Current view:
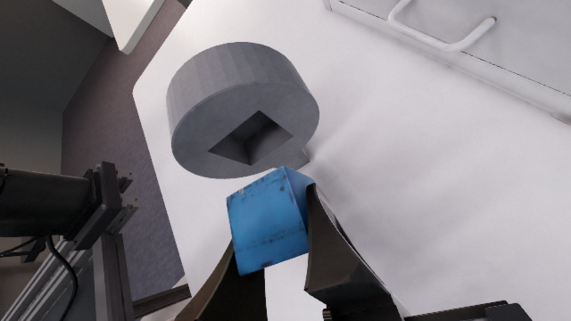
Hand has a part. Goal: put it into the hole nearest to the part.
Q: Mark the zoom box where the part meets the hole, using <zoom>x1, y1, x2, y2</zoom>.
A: <zoom>110, 50, 370, 310</zoom>
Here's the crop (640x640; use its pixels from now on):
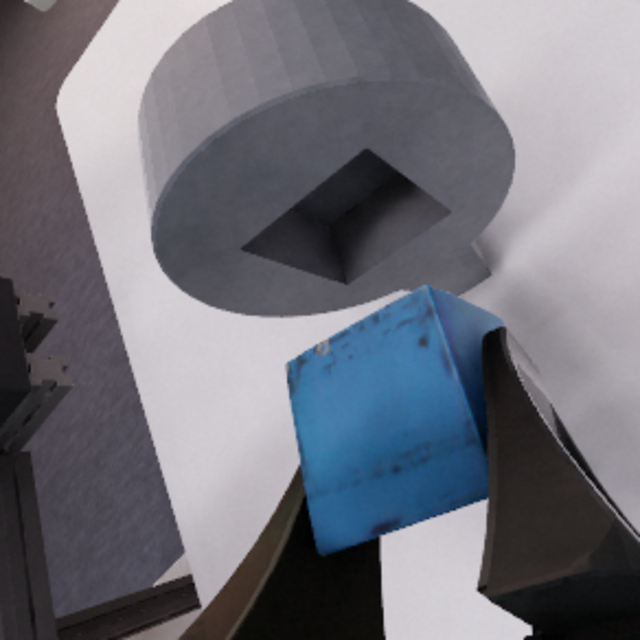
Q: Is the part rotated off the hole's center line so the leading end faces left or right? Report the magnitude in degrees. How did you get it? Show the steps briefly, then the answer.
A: Leading end at (401, 337)
30 mm back along its center line: (430, 435)
If it were straight, that would be at (437, 432)
The difference has a component of 7.4 px left
At about 3.61 px/mm, that's 7.4 / 3.61 = 2.0 mm
Its tail end leans asin(2.0 / 30) = 4° that way, so its leading end points right
So: 4° right
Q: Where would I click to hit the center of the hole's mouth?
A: (354, 229)
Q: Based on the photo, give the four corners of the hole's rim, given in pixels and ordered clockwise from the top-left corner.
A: (238, 249), (366, 147), (452, 212), (347, 285)
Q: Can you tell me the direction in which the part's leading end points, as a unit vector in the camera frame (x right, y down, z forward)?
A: [-0.30, -0.85, 0.44]
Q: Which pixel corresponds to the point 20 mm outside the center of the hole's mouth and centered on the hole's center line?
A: (373, 278)
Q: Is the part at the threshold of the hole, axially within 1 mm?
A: no
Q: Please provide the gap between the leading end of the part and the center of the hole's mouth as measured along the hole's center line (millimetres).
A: 40.0
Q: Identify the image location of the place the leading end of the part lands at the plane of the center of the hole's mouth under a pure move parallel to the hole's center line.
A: (362, 234)
